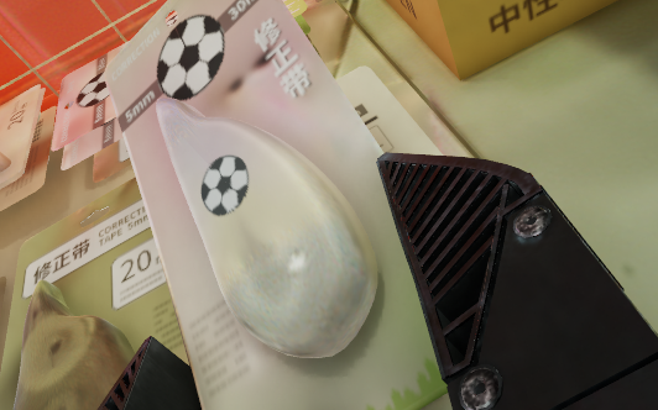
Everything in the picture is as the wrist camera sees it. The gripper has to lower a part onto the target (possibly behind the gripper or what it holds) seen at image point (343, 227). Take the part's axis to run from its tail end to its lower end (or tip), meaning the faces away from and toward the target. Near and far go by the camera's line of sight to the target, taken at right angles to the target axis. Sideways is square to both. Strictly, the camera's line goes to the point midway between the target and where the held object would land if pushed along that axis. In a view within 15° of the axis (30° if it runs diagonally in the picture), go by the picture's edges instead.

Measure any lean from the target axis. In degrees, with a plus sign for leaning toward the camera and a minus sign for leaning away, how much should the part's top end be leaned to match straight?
-15°
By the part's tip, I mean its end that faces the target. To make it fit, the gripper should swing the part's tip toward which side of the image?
Left
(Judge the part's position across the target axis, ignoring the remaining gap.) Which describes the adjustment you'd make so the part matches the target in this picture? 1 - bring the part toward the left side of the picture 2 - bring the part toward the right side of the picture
2
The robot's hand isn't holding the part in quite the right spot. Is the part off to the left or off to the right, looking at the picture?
It's off to the left.
